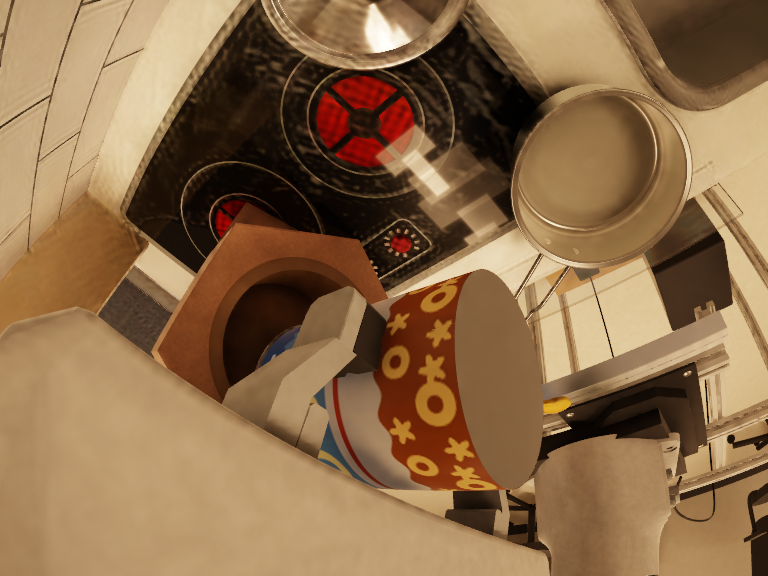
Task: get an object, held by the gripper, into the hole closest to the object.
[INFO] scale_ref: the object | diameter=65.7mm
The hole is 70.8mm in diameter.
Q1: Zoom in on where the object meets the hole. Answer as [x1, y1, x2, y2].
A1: [180, 126, 630, 576]
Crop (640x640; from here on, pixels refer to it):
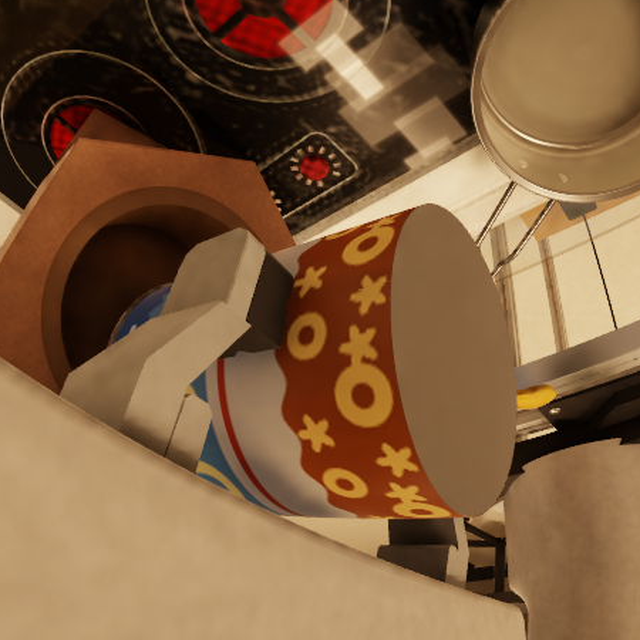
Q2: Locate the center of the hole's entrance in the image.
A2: (175, 320)
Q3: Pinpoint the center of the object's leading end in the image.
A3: (198, 395)
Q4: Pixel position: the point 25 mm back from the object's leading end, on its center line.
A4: (264, 388)
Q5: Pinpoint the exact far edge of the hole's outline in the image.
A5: (272, 331)
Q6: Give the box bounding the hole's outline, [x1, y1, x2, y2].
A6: [60, 204, 272, 435]
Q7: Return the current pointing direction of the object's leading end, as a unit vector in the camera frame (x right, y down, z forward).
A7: [-0.77, 0.27, 0.57]
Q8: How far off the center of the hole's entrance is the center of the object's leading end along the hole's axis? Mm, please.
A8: 12.2 mm
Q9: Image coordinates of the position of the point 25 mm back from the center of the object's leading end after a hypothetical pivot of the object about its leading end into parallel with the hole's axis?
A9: (244, 404)
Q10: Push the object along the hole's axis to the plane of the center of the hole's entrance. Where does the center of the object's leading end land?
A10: (180, 391)
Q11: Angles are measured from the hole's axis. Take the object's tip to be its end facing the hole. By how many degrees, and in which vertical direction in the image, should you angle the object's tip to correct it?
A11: 10° up
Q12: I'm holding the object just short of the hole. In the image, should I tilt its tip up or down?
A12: Up
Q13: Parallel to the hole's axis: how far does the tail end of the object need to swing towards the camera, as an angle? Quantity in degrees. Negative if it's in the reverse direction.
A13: 15
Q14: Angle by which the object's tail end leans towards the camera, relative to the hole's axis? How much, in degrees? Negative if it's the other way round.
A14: -15
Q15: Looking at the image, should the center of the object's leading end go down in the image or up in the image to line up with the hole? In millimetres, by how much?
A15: 21.5 mm up
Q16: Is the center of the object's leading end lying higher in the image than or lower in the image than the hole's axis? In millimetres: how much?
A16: 21.5 mm lower
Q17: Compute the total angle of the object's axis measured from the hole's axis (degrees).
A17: 18
